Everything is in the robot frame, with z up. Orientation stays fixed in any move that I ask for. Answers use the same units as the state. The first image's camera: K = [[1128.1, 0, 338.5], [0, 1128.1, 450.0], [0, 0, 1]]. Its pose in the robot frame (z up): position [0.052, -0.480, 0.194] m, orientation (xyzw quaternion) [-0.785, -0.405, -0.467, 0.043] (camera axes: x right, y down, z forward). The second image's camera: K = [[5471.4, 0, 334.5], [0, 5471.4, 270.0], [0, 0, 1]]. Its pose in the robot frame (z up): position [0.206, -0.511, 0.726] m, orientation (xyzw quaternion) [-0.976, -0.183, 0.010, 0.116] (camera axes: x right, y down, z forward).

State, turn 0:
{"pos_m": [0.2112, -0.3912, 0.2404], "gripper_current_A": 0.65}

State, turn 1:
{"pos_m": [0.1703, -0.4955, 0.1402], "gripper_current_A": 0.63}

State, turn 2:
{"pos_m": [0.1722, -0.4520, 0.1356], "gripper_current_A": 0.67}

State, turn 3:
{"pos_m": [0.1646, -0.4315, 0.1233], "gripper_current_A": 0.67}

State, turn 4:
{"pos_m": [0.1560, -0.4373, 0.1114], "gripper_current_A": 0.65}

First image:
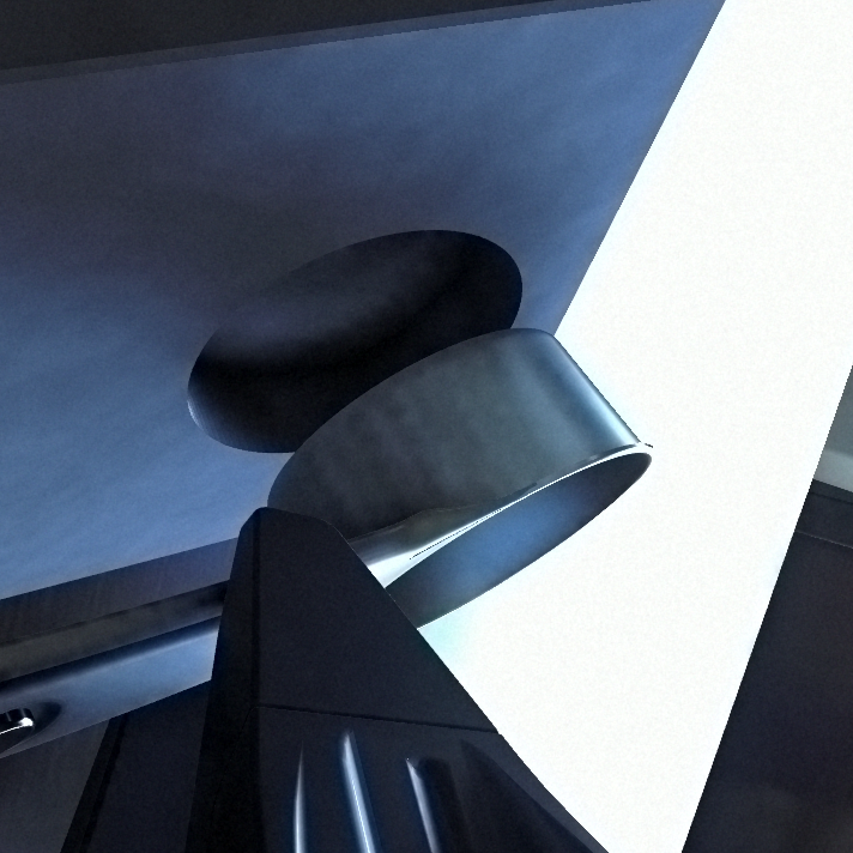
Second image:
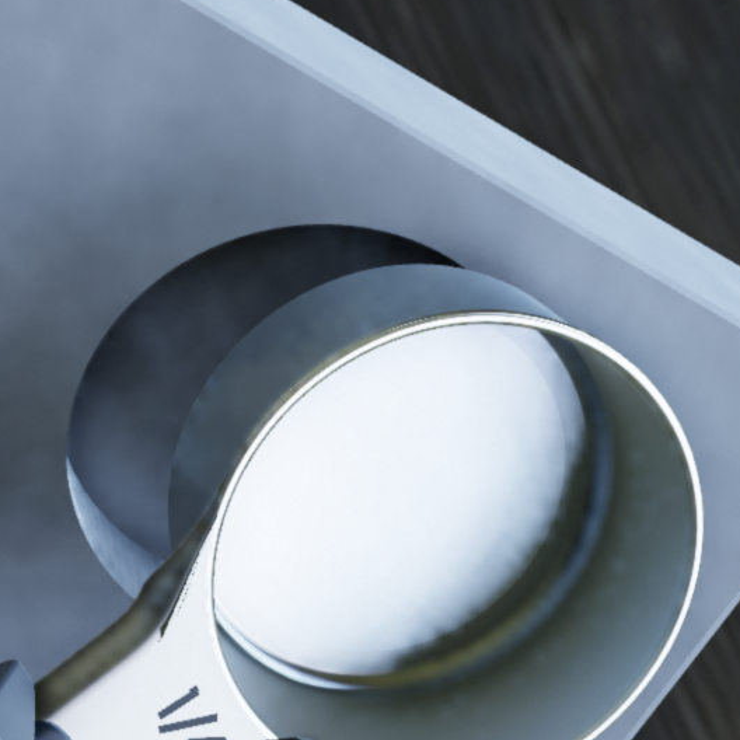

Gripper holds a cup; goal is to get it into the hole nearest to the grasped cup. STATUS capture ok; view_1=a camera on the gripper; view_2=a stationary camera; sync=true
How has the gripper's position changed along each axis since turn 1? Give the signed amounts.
[-0.0143, 0.0582, -0.0288]
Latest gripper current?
0.65 A
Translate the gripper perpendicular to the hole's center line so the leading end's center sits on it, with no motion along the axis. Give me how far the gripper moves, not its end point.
[-0.0067, -0.0042, -0.0001]
